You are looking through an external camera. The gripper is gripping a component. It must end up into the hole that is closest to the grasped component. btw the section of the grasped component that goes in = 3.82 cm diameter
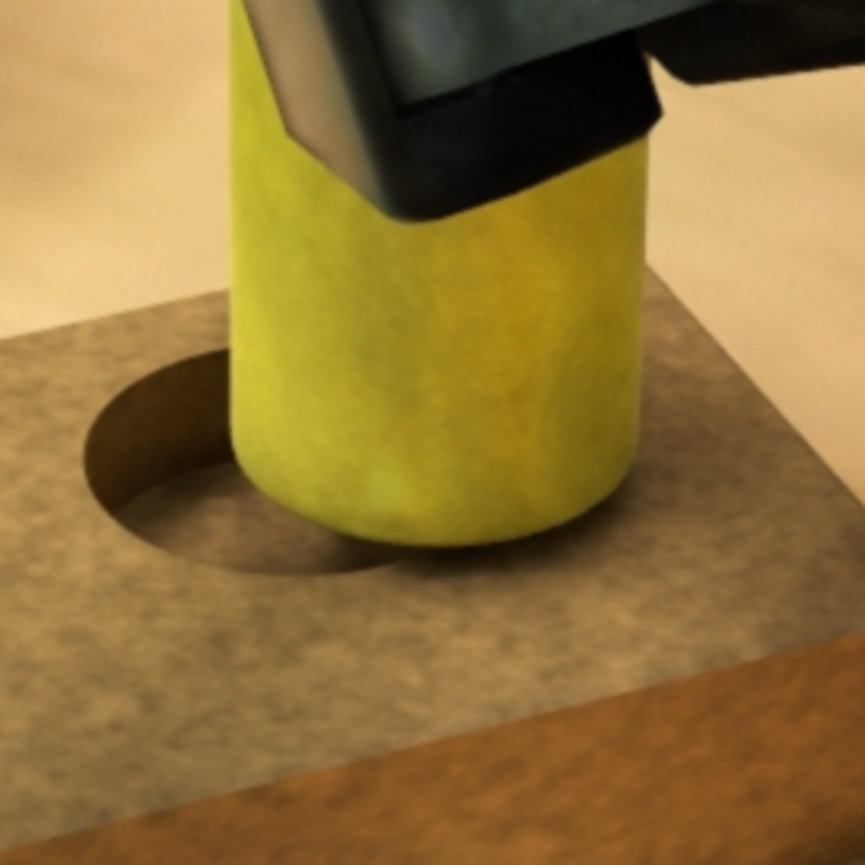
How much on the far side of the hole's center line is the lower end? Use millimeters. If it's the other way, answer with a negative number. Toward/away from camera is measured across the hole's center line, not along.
-0.6
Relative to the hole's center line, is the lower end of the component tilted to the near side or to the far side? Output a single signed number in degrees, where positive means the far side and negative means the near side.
-2
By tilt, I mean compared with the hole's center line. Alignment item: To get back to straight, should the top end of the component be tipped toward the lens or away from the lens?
The top end should be tipped 2° toward the lens.
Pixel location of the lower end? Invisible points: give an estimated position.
(434, 441)
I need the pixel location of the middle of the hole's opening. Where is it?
(294, 456)
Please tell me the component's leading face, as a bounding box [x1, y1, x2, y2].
[230, 336, 637, 552]
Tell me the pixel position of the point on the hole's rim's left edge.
(82, 452)
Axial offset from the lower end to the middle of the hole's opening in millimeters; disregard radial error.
2.4 mm
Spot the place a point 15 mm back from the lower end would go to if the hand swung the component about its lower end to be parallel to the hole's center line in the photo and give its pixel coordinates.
(437, 306)
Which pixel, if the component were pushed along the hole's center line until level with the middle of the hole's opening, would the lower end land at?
(433, 462)
